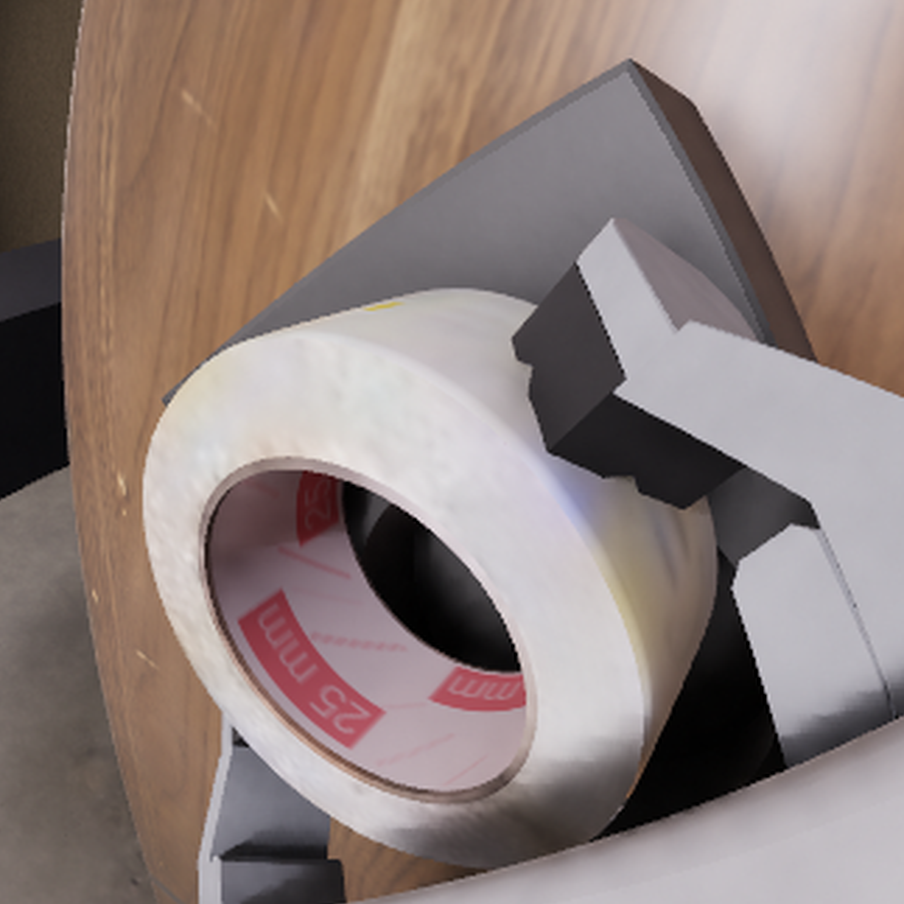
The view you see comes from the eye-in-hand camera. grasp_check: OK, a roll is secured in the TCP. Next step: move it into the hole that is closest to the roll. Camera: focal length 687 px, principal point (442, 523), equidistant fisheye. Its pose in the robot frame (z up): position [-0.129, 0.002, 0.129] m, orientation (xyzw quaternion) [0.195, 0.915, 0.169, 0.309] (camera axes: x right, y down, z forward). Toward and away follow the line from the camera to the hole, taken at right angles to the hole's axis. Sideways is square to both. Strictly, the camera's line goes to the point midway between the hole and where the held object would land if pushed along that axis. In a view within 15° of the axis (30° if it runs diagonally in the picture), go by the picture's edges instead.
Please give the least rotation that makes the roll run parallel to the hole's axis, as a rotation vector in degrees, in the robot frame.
[-2, 0, 0]
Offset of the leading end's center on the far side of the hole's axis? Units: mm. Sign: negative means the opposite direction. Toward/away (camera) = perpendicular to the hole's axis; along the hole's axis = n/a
-12.5
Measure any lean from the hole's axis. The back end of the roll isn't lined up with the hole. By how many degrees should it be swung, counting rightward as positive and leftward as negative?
+1.6°
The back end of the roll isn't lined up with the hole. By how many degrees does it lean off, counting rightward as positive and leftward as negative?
-1.6°
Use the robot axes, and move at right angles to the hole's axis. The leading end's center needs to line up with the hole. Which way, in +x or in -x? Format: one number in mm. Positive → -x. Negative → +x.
-0.5
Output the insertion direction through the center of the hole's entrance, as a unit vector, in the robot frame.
[0.00, 0.00, -1.00]
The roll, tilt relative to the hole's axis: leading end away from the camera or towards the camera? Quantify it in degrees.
away, 0.3°
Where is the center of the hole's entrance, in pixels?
(543, 674)
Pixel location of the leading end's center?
(469, 538)
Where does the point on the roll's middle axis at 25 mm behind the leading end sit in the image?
(358, 635)
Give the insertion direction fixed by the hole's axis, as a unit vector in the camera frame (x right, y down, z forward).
[0.50, -0.43, 0.75]
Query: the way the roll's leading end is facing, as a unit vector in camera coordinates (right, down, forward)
[0.52, -0.41, 0.75]
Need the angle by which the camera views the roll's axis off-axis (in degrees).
40.4°
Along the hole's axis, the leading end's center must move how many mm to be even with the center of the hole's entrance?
1.3 mm
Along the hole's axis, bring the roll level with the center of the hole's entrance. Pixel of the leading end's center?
(474, 534)
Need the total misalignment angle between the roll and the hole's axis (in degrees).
1.6°
